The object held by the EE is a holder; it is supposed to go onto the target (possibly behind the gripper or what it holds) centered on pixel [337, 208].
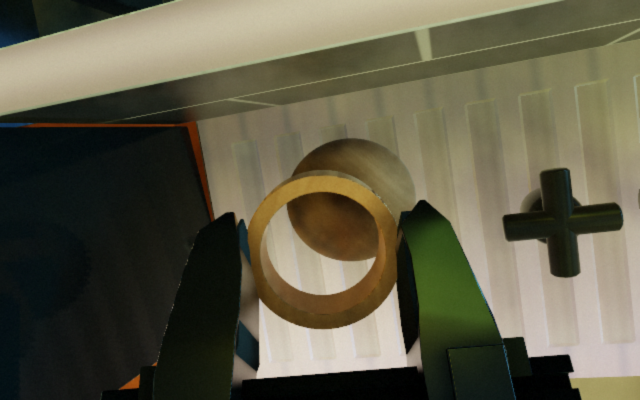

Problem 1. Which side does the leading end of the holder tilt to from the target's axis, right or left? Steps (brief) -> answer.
Leading end at (322, 240)
10 mm back along its center line: (322, 249)
If it were straight, that would be at (314, 248)
The difference has a component of 8.2 px right
At about 3.64 px/mm, that's 8.2 / 3.64 = 2.3 mm
Its rear end leans asin(2.3 / 10) = 13° that way, so its leading end points left
Answer: left
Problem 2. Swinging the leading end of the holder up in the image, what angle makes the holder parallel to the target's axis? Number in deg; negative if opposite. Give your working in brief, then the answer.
Leading end at (322, 240)
10 mm back along its center line: (322, 249)
If it were straight, that would be at (314, 248)
The difference has a component of 0.1 px down in the image
At about 3.64 px/mm, that's 0.1 / 3.64 = 0.0 mm
Its rear end leans asin(0.0 / 10) = 0° that way
Answer: 0
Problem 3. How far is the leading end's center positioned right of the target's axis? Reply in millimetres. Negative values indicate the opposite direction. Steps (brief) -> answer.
Leading end at (322, 240), target at (337, 208)
Gap along the axis ≈ 4.6 mm
Pushed straight on, it lands at (326, 237)
Its miss has a component of 11.4 px left
Scale that way ≈ 3.34 px/mm
Offset = 11.4 / 3.34 = 3.4 mm
Answer: -3.4
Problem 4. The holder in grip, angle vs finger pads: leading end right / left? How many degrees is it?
0 degrees
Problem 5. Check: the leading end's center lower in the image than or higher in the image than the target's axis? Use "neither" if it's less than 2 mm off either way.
lower
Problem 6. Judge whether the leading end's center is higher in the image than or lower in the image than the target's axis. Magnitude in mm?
lower, 8.8 mm
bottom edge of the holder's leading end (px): (322, 309)
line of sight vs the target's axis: 14 degrees
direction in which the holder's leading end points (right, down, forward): [0.00, -0.14, 0.99]
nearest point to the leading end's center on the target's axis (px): (334, 210)
